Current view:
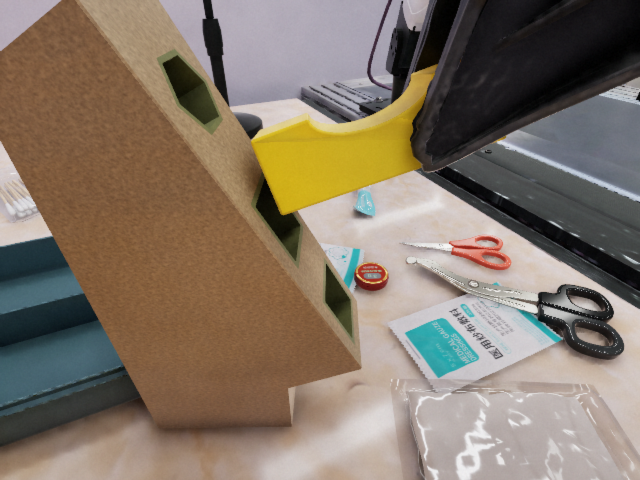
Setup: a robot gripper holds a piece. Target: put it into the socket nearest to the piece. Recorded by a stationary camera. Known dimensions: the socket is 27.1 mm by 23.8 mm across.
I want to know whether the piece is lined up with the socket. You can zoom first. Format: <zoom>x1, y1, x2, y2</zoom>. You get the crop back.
<zoom>110, 20, 430, 340</zoom>
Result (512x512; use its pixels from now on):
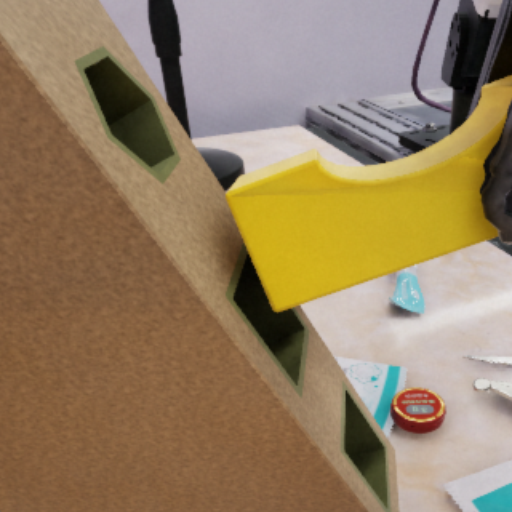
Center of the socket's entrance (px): [273, 315]
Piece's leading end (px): [254, 243]
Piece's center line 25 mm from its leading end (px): [362, 204]
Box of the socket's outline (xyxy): [232, 246, 305, 387]
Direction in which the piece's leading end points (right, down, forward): [-0.94, 0.32, 0.10]
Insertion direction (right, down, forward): [-0.89, 0.35, 0.30]
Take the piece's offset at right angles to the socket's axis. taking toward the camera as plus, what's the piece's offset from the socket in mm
+6 mm
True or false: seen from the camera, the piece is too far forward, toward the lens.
True
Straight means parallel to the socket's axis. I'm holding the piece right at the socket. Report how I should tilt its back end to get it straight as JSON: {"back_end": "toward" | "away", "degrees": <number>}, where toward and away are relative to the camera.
{"back_end": "toward", "degrees": 11.3}
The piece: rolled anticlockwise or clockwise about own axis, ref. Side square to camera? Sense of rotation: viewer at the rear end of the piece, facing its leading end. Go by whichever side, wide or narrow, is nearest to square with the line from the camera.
Anticlockwise
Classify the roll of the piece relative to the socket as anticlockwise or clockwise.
Clockwise
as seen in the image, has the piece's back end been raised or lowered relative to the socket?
it's been lowered.
